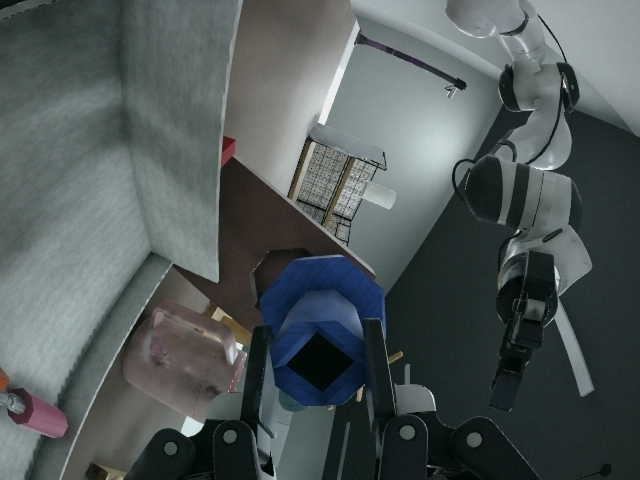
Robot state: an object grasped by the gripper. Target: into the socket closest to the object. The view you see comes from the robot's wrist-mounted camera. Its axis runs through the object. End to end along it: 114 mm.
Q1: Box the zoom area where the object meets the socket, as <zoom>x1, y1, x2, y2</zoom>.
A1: <zoom>230, 210, 500, 480</zoom>
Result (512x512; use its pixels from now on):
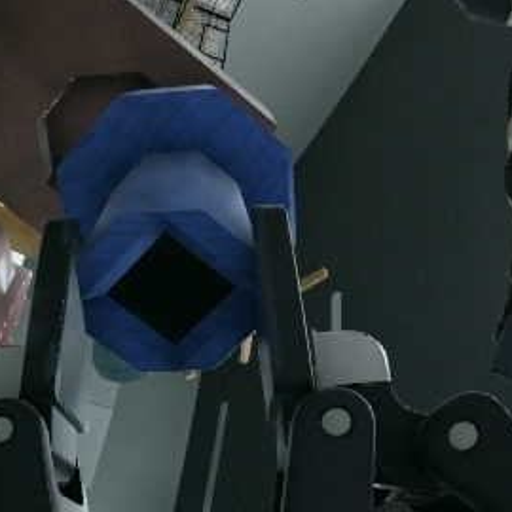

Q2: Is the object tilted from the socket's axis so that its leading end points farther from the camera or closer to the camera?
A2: farther

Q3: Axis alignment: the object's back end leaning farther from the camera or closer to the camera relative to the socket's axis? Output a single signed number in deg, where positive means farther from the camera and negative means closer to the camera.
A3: -7

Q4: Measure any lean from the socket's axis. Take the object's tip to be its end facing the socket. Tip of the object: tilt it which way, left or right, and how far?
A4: 2° to the left

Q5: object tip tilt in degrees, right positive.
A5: 2

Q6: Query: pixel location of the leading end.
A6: x=180, y=163

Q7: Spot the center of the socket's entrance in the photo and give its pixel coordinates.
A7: x=115, y=149

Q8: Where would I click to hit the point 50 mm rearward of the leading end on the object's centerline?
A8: x=177, y=200

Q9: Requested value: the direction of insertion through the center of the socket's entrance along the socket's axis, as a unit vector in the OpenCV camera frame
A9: [0.02, -0.15, 0.99]

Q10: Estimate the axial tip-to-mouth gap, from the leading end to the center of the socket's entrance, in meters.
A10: 0.010 m

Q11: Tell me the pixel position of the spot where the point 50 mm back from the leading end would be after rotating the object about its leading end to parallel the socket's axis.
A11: x=179, y=219

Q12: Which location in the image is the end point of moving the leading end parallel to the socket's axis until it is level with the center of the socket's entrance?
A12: x=181, y=154

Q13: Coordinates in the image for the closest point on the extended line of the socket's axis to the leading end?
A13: x=112, y=158
